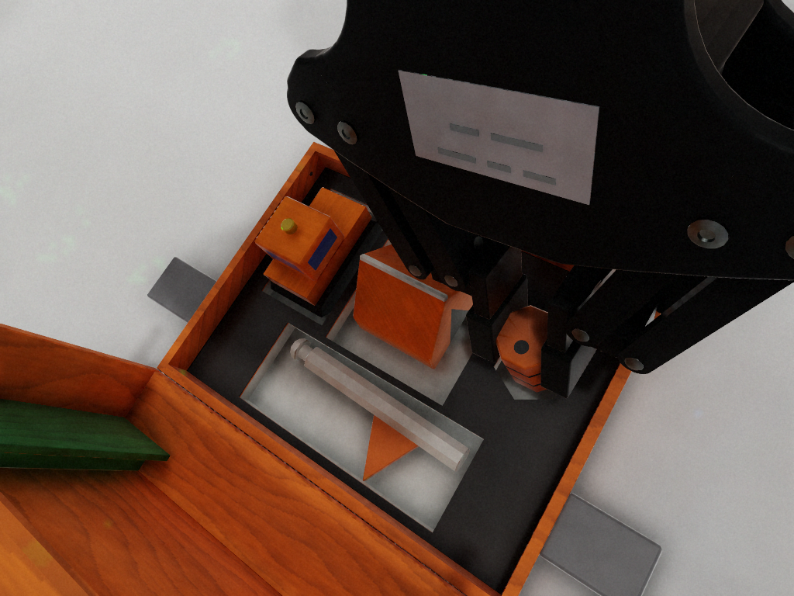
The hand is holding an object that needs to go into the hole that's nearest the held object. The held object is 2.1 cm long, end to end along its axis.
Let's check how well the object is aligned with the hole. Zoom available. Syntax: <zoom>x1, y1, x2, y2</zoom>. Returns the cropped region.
<zoom>450, 290, 610, 450</zoom>
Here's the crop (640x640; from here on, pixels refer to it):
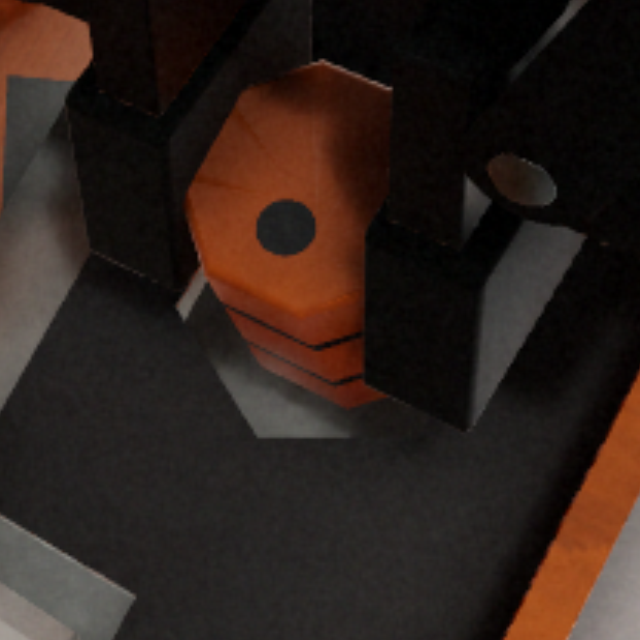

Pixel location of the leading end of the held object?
(357, 292)

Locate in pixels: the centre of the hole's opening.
(330, 302)

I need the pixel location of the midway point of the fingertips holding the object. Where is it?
(337, 259)

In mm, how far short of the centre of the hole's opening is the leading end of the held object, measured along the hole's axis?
Hard to tell when looking along the axis: about 0 to 12 mm. A look from the side would settle it.

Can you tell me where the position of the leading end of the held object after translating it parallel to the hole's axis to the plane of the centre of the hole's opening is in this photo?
(357, 297)

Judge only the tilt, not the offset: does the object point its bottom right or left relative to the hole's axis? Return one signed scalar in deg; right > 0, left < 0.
7

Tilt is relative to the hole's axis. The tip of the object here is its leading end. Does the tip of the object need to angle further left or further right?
Further left

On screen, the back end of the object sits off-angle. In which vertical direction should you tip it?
Down
